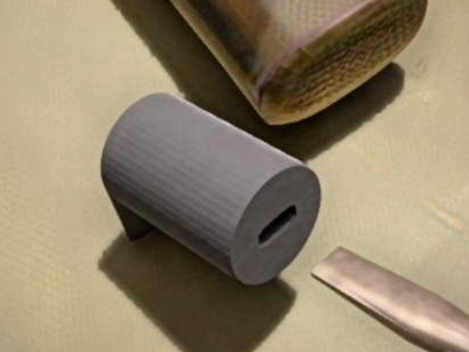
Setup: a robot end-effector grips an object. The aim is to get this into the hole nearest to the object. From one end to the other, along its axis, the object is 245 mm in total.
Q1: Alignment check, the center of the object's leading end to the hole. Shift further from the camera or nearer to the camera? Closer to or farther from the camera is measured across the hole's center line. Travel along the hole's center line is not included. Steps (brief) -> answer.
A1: Leading end at (325, 260), hole at (277, 226)
Gap along the axis ≈ 9.4 mm
Pushed straight in, it lands at (280, 233)
Its miss has a component of 6.3 px further from the camera
Scale that way ≈ 3.34 px/mm
Offset = 6.3 / 3.34 = 1.9 mm
Final answer: Nearer
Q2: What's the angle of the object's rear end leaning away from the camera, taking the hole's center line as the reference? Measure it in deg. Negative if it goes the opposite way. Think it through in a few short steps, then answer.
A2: If it were straight, the object would be seen about 62° from end-on
It's seen about 61° from end-on
Its rear end leans 62 - 61 = 1° nearer to the camera, so its leading end points further from the camera
Final answer: -1
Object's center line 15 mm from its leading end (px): (405, 307)
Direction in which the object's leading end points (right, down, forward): [-0.70, -0.40, 0.59]
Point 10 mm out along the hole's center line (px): (326, 255)
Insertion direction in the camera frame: [-0.70, -0.41, 0.58]
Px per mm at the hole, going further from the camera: 3.4
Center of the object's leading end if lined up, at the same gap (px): (323, 253)
